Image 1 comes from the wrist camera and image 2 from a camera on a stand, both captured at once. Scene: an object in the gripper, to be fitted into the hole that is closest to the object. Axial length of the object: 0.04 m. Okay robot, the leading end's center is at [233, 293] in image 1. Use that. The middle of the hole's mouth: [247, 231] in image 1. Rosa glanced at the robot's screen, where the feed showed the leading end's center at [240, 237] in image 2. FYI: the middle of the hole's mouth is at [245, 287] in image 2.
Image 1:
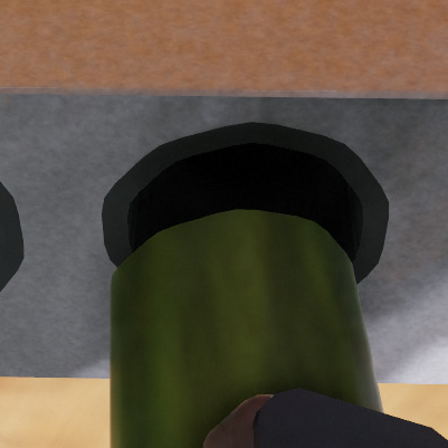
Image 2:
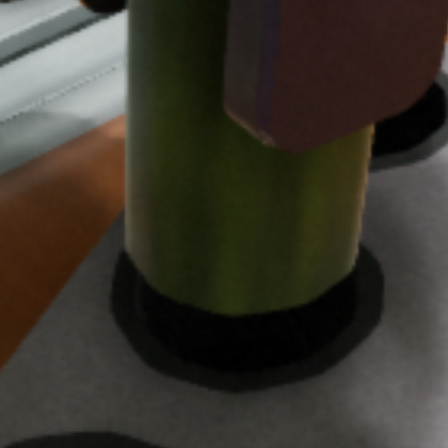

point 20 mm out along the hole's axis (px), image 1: [249, 372]
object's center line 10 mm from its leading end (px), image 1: [241, 369]
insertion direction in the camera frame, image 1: [0.02, -0.69, 0.72]
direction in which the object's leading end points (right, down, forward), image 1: [-0.06, -0.71, 0.71]
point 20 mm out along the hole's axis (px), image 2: [246, 157]
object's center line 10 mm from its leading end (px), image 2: [245, 165]
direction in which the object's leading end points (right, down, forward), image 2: [-0.08, 0.86, 0.51]
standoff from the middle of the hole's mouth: 9 mm
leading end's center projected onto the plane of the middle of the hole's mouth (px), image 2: [240, 295]
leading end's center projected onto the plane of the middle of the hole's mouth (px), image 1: [233, 231]
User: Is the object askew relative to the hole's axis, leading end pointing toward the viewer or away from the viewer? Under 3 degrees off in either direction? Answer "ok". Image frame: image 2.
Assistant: toward
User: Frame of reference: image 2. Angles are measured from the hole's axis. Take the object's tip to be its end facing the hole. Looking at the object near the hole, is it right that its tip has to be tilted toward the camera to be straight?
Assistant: No
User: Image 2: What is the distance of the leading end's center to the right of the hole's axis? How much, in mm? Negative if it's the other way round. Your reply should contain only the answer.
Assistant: -1
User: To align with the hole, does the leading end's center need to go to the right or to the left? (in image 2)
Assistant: right
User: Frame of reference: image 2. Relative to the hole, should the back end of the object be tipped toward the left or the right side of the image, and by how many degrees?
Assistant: Toward the left side, 3 degrees
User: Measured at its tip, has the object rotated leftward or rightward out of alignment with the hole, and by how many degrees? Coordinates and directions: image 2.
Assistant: Leftward, 3°
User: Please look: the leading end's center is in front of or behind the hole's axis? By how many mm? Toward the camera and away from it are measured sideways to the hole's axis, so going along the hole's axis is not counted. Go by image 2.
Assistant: 1 mm in front
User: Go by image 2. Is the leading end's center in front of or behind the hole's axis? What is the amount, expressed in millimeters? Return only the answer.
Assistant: 1 mm in front
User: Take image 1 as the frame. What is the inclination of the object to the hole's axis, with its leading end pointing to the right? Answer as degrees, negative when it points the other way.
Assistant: -5
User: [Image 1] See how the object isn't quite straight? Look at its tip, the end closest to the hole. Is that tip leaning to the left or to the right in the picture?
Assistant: Left
